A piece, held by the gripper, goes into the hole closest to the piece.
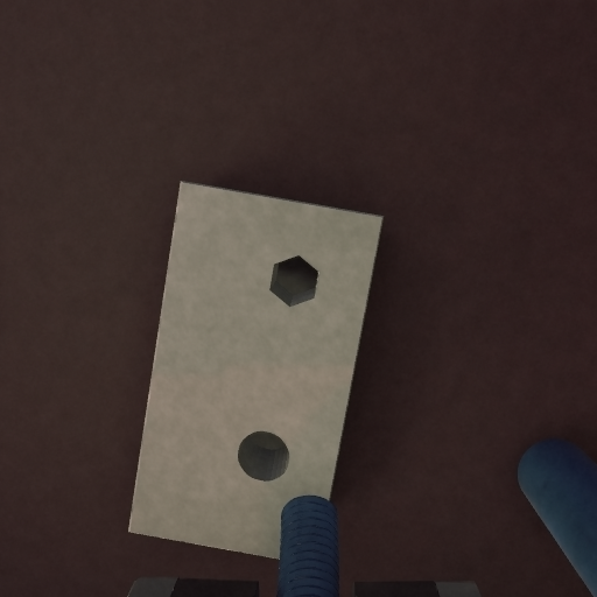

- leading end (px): (309, 511)
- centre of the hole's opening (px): (263, 456)
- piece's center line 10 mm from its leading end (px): (307, 572)
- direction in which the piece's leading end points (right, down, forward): [0.05, -0.51, 0.86]
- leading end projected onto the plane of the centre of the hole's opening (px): (312, 445)
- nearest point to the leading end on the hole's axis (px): (247, 525)
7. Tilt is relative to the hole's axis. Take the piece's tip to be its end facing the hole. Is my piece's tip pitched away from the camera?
No.
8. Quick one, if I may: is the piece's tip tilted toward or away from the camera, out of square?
Toward
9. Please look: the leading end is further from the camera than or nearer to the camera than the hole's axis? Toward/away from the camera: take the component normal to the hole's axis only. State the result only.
nearer
